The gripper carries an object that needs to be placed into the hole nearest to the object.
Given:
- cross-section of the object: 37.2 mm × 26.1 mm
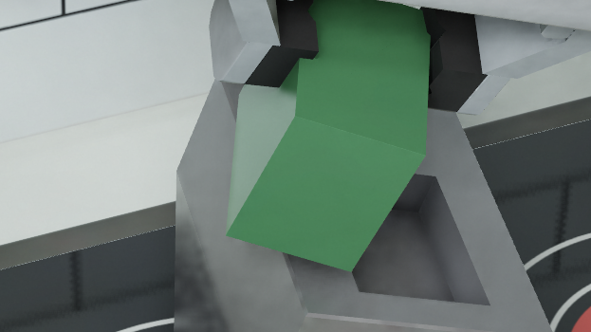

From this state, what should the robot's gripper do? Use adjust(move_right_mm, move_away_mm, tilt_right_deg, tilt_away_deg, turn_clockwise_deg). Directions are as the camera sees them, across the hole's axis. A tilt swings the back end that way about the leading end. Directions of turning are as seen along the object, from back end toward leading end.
adjust(23.3, 14.8, -5, 12, -14)
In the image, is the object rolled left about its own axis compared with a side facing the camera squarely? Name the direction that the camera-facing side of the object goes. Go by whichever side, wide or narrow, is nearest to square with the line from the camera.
no
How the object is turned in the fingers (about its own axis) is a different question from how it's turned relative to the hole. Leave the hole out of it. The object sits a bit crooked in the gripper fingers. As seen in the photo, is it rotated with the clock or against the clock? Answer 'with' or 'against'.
with
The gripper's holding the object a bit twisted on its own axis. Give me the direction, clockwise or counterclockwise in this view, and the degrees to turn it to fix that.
Counterclockwise, 12.2°
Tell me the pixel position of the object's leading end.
(294, 182)
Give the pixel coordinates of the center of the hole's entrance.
(398, 232)
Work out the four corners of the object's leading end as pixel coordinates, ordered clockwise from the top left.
(238, 94), (359, 131), (351, 272), (225, 235)
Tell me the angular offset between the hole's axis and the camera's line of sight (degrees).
55.8 degrees
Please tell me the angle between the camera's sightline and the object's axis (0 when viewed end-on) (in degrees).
44.3 degrees
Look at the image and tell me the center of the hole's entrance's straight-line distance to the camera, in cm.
62.1 cm
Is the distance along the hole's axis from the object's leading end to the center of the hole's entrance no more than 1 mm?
no
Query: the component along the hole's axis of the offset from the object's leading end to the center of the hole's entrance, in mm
10.4 mm
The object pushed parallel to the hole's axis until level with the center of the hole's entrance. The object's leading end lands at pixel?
(276, 221)
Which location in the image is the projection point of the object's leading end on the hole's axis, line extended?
(417, 193)
